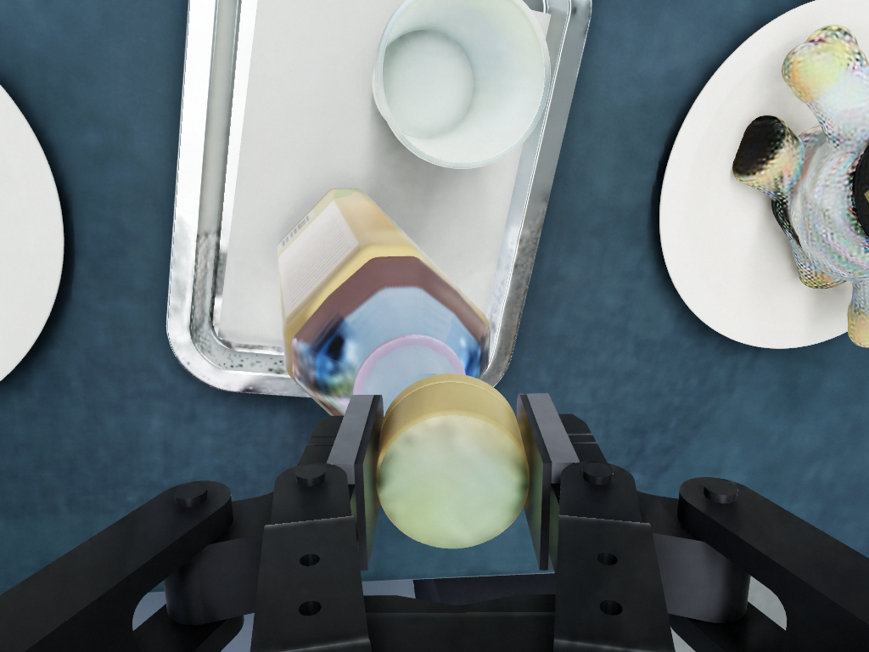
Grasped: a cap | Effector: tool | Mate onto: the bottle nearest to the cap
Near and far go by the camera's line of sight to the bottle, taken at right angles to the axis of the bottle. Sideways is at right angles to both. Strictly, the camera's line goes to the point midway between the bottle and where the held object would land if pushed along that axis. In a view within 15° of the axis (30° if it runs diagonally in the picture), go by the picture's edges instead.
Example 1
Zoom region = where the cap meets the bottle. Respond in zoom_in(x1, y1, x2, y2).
zoom_in(260, 270, 560, 570)
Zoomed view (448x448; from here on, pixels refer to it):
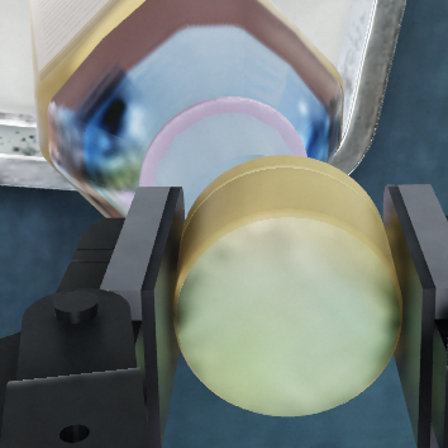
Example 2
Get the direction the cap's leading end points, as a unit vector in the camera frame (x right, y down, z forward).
[0.00, -0.29, 0.96]
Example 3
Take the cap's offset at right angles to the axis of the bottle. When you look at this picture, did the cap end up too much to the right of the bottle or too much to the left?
right
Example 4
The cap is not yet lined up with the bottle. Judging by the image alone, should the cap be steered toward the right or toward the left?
Toward the left
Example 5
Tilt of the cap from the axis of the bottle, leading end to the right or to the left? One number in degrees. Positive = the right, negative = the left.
11
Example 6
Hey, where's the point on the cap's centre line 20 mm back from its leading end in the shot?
(286, 316)
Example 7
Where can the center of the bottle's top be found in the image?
(247, 224)
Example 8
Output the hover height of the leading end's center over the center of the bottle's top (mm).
25.1 mm
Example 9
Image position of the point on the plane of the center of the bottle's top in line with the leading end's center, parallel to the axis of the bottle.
(249, 185)
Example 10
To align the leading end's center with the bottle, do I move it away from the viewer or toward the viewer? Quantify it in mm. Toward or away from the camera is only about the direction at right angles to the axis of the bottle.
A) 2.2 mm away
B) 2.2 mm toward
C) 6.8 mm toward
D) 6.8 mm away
D
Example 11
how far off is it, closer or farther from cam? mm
closer, 6.8 mm
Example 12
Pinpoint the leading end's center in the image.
(283, 250)
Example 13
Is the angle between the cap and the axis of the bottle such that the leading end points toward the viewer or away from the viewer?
away
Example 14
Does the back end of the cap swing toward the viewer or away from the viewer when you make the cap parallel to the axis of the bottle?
away
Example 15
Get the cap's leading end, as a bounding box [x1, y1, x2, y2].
[180, 154, 386, 342]
